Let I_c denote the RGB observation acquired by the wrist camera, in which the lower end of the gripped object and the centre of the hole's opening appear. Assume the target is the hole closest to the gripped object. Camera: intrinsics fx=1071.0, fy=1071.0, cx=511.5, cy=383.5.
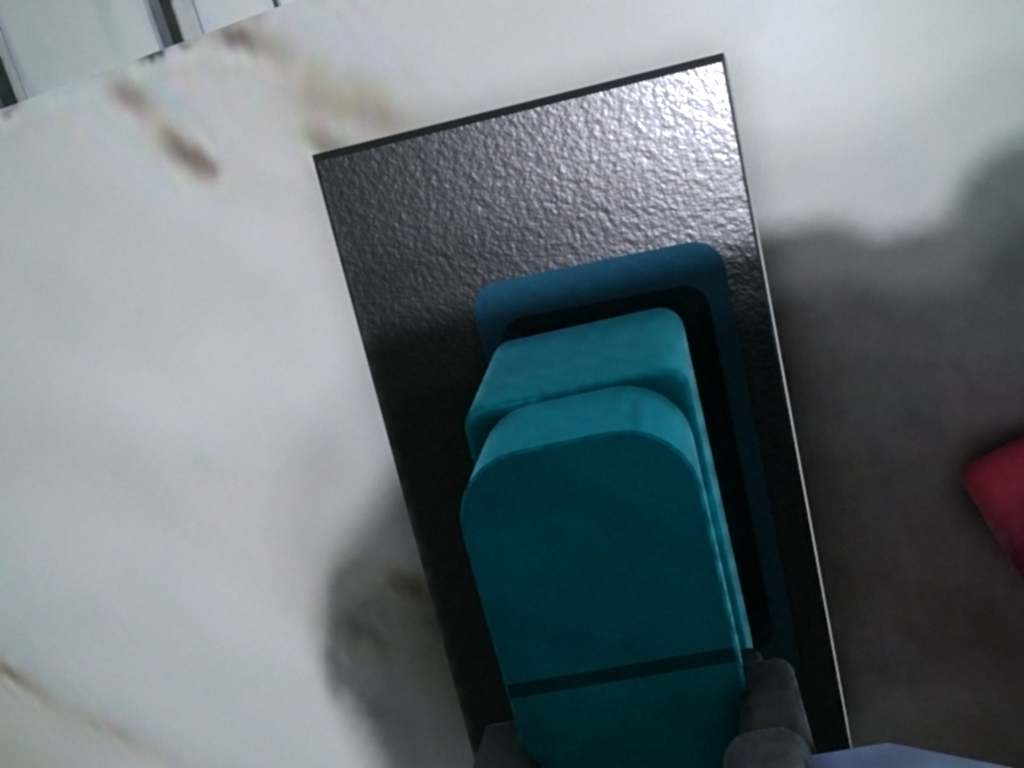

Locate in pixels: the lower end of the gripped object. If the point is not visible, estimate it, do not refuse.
(624, 501)
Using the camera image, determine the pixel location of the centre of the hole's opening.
(638, 488)
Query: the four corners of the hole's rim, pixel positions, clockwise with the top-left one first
(497, 322), (704, 281), (776, 650), (580, 671)
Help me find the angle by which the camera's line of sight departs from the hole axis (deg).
21 degrees
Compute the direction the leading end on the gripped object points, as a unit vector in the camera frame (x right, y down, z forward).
[0.11, -0.27, 0.96]
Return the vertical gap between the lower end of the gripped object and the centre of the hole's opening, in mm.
5 mm
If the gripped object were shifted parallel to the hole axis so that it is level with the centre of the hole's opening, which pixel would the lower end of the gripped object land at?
(627, 491)
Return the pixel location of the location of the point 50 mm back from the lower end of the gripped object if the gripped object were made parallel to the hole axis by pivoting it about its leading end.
(583, 643)
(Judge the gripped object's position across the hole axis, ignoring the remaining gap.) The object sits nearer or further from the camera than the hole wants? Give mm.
Further, 1 mm.
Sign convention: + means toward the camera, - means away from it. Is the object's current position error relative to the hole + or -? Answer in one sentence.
The error is -.
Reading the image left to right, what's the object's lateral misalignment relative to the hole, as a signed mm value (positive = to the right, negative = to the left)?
-2 mm
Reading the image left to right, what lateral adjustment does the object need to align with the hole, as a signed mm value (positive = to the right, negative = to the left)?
+2 mm
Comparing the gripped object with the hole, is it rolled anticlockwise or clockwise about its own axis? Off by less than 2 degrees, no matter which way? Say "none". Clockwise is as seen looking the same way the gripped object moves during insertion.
none
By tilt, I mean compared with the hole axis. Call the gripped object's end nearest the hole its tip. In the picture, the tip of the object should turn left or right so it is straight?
right
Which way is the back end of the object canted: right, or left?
It's canted right.
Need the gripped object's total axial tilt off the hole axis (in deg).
5 degrees
